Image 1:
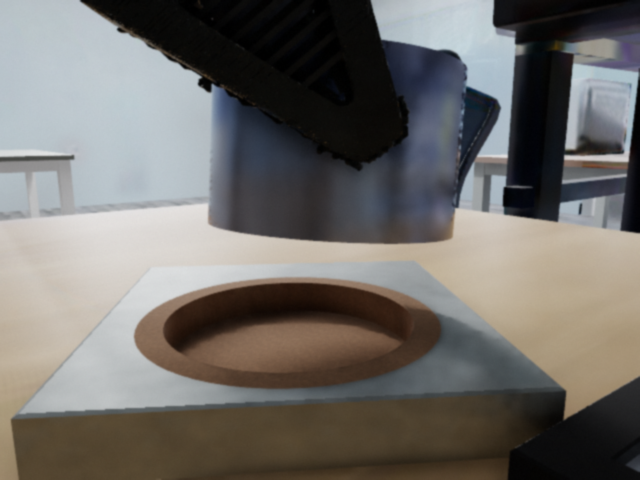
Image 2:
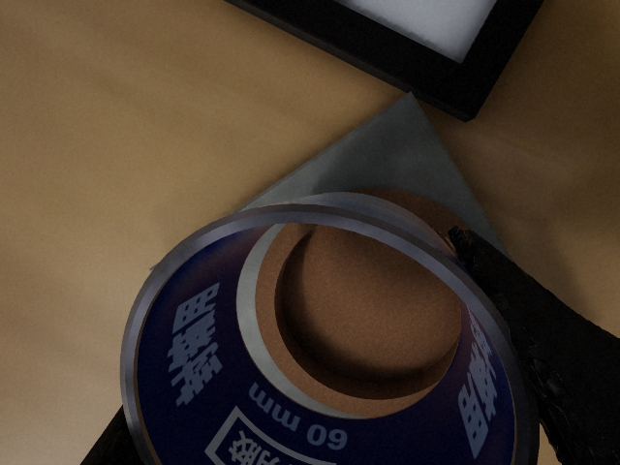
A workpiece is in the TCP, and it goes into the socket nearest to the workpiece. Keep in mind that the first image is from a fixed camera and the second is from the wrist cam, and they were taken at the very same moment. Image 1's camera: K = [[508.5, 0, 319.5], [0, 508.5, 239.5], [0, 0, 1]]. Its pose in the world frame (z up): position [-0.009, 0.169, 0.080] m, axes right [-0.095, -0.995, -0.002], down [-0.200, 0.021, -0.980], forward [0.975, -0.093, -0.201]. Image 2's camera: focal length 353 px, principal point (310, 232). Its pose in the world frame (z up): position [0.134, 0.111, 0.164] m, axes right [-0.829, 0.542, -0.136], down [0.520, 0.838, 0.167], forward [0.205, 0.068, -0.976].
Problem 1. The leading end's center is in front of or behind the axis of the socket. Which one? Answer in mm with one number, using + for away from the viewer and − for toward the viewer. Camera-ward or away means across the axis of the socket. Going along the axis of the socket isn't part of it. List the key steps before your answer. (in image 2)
Image 2: leading end at (340, 315), socket at (372, 309)
Image 1: leading end at (329, 226), socket at (290, 317)
Let g be the gap along the axis, d the offset away from image 2's camera, and s the offset to the right in image 2
s ≈ -11.8 mm
In image 2 it looks 1.4 mm out along the axis: 0.37 g + 0.92 d + 0.09 s = 1.4
In image 1 it looks 30.9 mm out along the axis: 0.94 g + 0.17 d - 0.3 s = 30.9
Solving: g = 30.9 mm, d = -9.7 mm
Answer: -9.7
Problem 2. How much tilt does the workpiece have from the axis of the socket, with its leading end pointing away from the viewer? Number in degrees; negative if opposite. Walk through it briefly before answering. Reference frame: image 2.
Leading end at (340, 315)
50 mm back along its center line: (304, 406)
If it were straight, that would be at (327, 412)
The difference has a component of 3.7 px toward the viewer
At about 4.43 px/mm, that's 3.7 / 4.43 = 0.8 mm
Its back end leans asin(0.8 / 50) = 1° that way, so its leading end points away from the viewer
Answer: 1
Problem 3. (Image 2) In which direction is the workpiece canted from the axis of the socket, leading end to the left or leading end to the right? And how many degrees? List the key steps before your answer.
Leading end at (340, 315)
50 mm back along its center line: (304, 406)
If it were straight, that would be at (327, 412)
The difference has a component of 23.1 px to the left
At about 4.89 px/mm, that's 23.1 / 4.89 = 4.7 mm
Its back end leans asin(4.7 / 50) = 5° that way, so its leading end points to the right
Answer: Right, 5°
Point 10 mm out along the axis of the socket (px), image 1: (289, 289)
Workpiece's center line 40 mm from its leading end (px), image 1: (336, 109)
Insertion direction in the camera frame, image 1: [0.00, 0.98, 0.20]
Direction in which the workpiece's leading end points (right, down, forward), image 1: [-0.06, 0.99, 0.12]
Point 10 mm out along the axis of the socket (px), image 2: (372, 318)
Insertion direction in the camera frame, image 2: [0.14, -0.17, 0.98]
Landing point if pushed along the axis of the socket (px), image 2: (344, 286)
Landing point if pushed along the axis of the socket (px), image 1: (329, 311)
